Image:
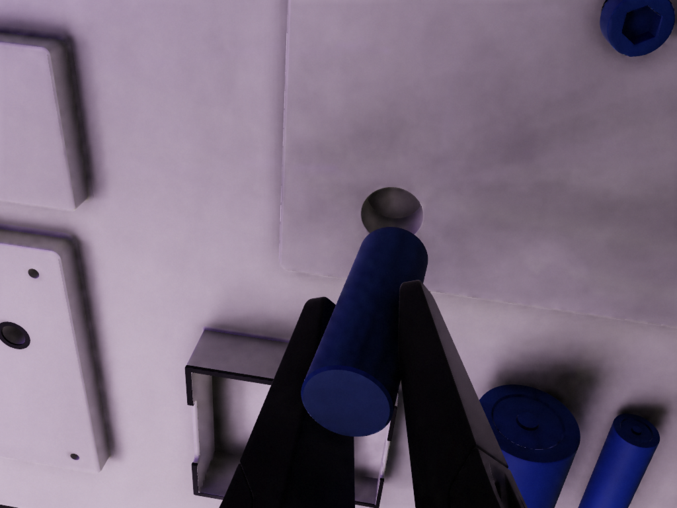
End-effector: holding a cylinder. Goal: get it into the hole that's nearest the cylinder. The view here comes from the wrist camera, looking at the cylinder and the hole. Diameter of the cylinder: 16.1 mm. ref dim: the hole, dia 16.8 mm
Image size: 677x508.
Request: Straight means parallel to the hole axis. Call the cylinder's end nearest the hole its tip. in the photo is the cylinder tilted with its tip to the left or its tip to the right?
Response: right
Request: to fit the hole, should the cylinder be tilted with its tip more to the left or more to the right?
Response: left
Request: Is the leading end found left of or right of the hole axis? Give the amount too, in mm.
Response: 1.8 mm right
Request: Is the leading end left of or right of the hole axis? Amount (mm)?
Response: 1.8 mm right
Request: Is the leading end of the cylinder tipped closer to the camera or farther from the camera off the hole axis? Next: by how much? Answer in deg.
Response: 0 degrees
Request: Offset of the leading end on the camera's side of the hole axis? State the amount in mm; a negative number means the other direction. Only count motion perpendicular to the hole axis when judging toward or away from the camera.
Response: 4.3
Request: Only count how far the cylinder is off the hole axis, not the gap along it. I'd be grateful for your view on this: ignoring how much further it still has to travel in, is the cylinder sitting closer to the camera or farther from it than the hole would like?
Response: closer
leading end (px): (393, 256)
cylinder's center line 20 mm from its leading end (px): (377, 305)
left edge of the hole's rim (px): (361, 211)
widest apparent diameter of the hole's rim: 62 px
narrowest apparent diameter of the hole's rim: 54 px
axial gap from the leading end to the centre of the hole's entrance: 27.4 mm
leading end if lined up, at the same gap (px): (384, 270)
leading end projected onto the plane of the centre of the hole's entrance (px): (400, 202)
